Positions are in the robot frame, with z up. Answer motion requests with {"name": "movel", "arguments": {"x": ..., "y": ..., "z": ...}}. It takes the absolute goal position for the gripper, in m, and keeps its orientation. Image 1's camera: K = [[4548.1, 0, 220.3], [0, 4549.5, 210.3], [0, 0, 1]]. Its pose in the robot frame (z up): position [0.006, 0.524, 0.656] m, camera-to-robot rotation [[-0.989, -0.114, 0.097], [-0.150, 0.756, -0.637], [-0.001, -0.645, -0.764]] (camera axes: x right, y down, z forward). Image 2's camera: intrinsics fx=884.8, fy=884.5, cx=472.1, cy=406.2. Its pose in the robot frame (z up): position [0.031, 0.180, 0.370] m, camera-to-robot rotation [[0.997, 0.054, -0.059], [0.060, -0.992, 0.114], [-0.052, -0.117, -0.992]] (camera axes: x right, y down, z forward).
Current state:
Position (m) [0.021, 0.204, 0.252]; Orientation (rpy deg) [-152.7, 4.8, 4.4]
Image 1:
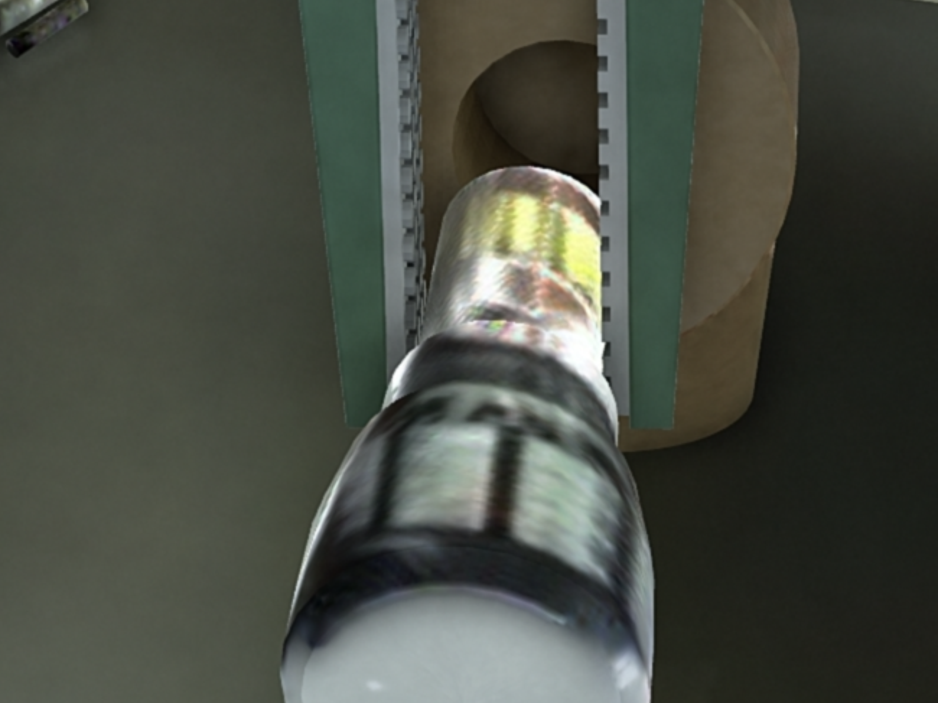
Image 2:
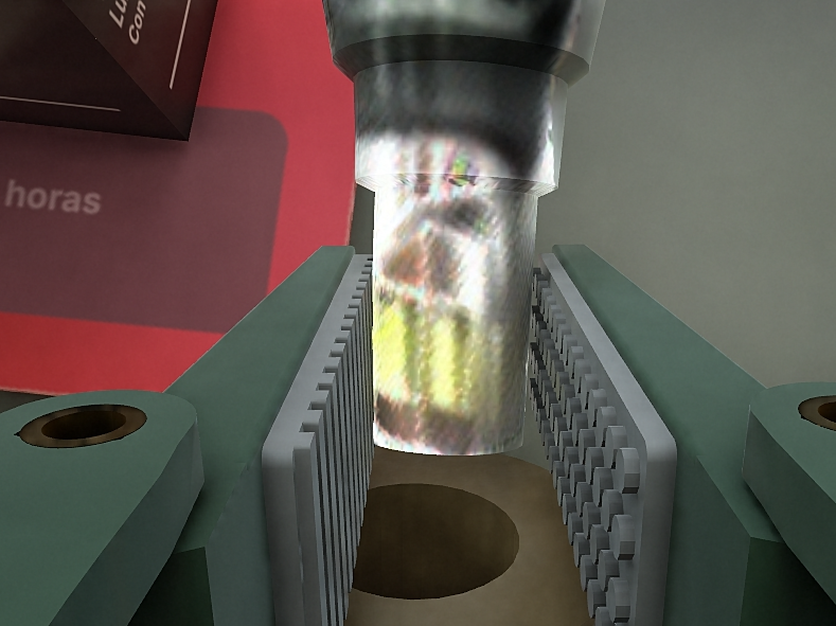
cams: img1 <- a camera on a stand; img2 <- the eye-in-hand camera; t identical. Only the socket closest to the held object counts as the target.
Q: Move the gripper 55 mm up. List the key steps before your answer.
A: Now at [0.021, 0.204, 0.252]
Move by [0.000, 0.000, 0.055]
x: 0.021 + 0.000 = 0.021
y: 0.204 + 0.000 = 0.204
z: 0.252 + 0.055 = 0.307
So: {"name": "movel", "arguments": {"x": 0.021, "y": 0.204, "z": 0.307}}
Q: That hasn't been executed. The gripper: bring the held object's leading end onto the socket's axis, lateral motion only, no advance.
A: {"name": "movel", "arguments": {"x": 0.018, "y": 0.200, "z": 0.259}}
